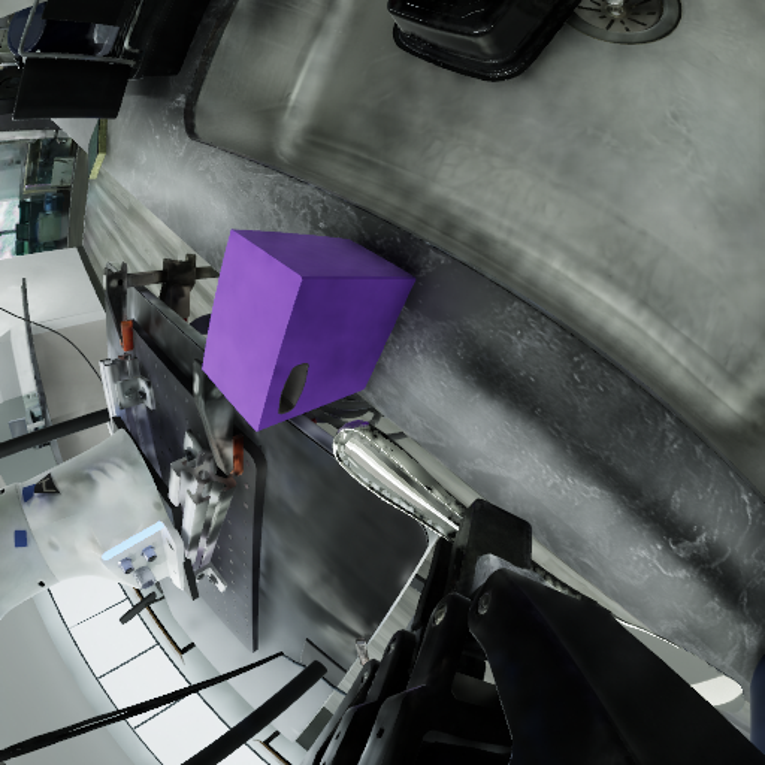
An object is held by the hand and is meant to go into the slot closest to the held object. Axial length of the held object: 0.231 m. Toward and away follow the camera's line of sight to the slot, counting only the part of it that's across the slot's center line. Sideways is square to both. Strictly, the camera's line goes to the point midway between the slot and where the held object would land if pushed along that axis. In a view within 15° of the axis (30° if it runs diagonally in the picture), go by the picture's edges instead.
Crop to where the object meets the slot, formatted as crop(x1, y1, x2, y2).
crop(270, 290, 520, 540)
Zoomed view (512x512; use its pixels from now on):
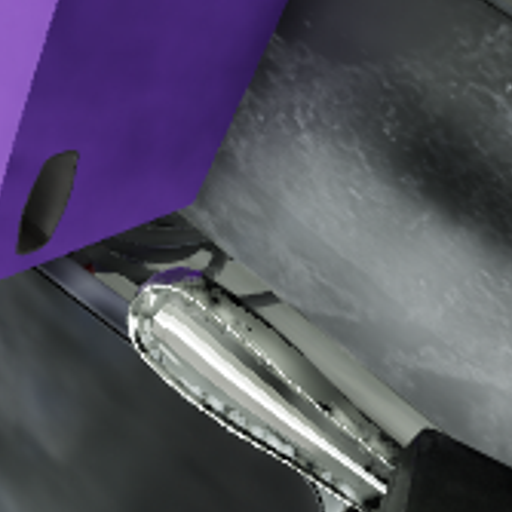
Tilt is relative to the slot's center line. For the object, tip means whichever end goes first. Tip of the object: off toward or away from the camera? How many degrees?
Toward, 3°
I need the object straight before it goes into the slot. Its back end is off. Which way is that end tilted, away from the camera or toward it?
Away from the camera.
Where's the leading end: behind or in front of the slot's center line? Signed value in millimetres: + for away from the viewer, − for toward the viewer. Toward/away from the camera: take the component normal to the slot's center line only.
-0.4
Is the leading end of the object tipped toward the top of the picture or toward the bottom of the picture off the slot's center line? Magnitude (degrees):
Down, 3°
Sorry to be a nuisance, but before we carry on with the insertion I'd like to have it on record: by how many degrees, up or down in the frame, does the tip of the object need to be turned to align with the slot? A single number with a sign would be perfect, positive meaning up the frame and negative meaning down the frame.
+3°
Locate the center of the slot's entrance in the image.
[46, 204]
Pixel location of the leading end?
[140, 291]
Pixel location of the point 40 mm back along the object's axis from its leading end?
[328, 441]
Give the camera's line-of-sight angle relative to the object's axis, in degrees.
72°
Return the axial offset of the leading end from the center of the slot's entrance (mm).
25.3 mm
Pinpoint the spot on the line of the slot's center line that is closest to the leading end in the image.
[141, 292]
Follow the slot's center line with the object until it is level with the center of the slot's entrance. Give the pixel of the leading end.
[45, 204]
